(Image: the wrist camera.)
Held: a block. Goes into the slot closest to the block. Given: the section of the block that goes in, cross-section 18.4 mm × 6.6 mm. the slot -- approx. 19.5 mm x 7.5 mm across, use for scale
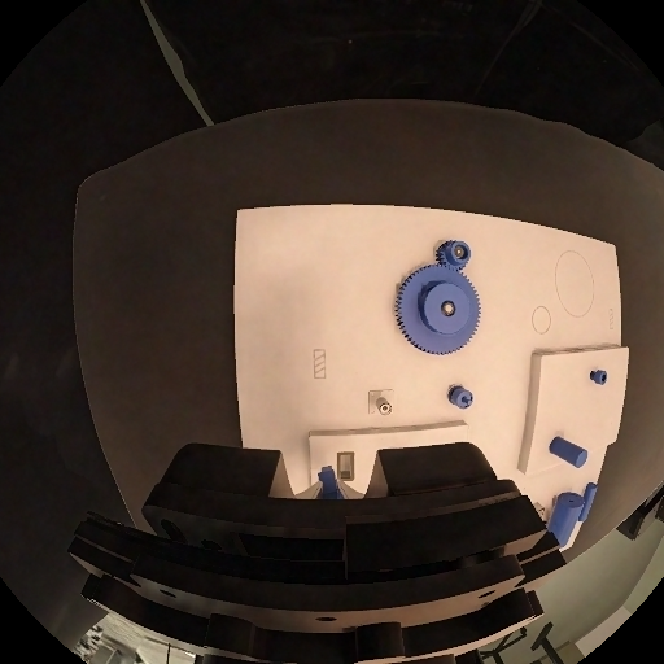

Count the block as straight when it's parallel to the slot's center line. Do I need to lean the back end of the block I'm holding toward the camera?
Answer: No.
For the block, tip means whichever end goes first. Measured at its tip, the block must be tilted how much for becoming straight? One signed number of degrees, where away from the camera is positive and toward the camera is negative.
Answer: -4°
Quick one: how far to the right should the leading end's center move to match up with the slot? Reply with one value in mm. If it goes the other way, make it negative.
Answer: +10.8
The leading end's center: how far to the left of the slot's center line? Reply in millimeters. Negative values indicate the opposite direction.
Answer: +10.8
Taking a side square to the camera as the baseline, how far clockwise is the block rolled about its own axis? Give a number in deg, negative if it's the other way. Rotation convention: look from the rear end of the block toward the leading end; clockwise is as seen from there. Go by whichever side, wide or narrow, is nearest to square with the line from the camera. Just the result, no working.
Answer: -13
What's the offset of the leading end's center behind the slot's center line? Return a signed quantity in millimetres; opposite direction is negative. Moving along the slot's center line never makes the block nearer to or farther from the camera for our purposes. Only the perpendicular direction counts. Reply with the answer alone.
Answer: -6.6
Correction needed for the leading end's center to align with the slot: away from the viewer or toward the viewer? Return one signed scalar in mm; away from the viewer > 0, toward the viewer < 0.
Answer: +6.6
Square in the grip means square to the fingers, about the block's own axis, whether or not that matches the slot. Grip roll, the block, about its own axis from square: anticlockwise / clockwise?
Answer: Anticlockwise
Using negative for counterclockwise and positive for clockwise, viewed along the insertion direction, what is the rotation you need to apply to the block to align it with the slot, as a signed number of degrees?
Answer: +13°
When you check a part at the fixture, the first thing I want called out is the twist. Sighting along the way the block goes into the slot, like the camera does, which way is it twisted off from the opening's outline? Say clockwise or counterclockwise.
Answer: counterclockwise
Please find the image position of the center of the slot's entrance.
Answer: x=345, y=466
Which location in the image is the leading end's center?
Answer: x=330, y=478
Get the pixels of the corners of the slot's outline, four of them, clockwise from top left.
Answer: x=340, y=455, x=351, y=454, x=351, y=478, x=340, y=478
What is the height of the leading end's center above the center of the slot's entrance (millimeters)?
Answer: 26.3 mm
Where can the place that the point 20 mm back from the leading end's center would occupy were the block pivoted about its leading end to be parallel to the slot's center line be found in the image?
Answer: x=330, y=496
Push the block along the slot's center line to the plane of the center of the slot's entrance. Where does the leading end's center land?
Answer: x=329, y=460
